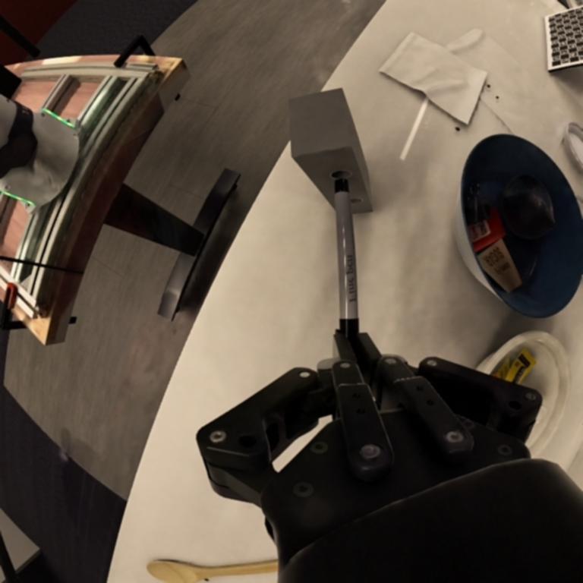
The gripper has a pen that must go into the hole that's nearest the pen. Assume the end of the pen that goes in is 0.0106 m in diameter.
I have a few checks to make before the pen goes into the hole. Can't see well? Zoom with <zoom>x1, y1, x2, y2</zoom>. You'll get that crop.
<zoom>280, 140, 380, 240</zoom>
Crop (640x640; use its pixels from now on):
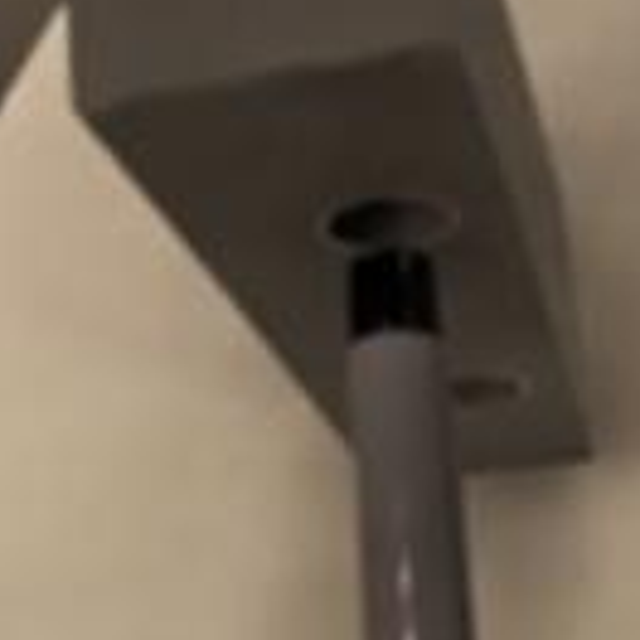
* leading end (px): (390, 261)
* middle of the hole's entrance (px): (389, 223)
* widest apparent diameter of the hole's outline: 128 px
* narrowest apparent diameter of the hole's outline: 51 px
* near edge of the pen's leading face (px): (388, 244)
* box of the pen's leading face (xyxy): [345, 244, 435, 278]
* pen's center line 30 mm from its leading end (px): (413, 549)
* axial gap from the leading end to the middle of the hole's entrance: 3 mm
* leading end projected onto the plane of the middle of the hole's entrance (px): (387, 233)
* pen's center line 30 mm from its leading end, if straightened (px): (417, 549)

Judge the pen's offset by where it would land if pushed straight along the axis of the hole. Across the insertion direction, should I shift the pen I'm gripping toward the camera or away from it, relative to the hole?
I should shift it toward the camera.
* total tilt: 1°
